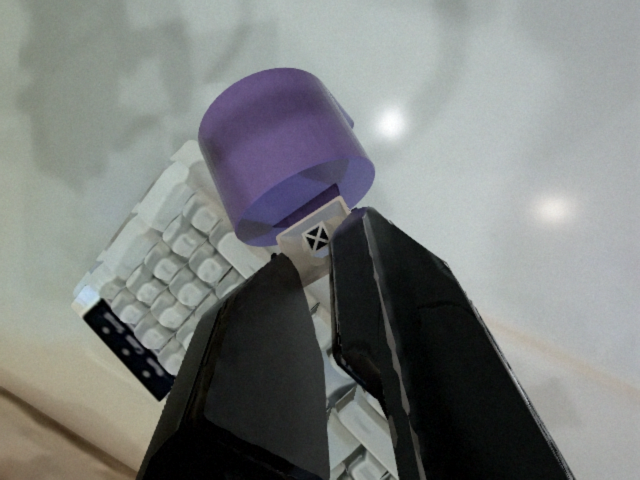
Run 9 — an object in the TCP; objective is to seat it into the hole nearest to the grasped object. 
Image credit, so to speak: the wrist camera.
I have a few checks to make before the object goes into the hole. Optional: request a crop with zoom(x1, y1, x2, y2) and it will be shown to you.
zoom(240, 140, 370, 270)
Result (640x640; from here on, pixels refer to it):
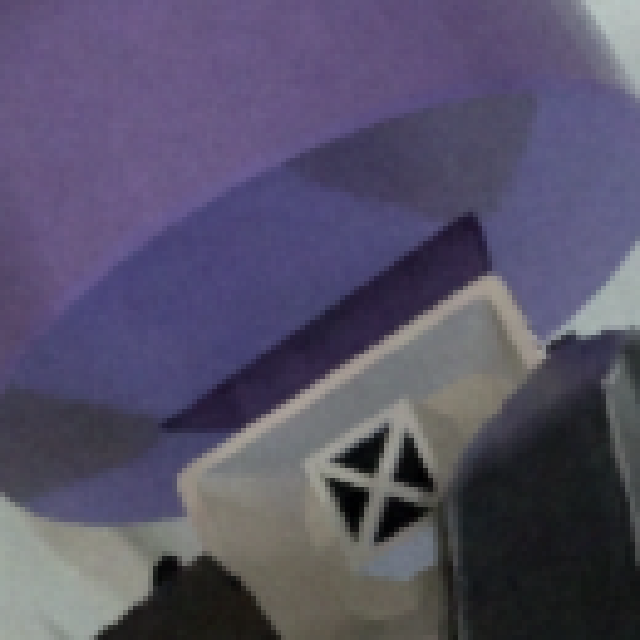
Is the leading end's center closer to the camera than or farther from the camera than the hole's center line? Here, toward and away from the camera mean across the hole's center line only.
Closer
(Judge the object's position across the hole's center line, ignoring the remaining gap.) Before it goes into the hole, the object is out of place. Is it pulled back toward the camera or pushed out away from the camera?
Pulled back
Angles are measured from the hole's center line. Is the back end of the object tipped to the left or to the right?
left
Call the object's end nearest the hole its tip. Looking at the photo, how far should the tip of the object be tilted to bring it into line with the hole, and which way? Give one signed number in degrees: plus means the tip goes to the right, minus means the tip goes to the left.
-2°
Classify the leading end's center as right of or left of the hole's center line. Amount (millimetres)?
0.4 mm left
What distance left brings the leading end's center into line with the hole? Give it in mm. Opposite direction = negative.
-0.4
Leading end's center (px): [359, 390]
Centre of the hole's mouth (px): [339, 338]
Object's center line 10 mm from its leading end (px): [426, 533]
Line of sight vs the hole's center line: 67°
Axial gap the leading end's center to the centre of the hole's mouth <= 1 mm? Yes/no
No
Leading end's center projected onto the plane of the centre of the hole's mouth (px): [326, 325]
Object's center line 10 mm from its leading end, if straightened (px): [432, 531]
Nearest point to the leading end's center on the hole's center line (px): [372, 402]
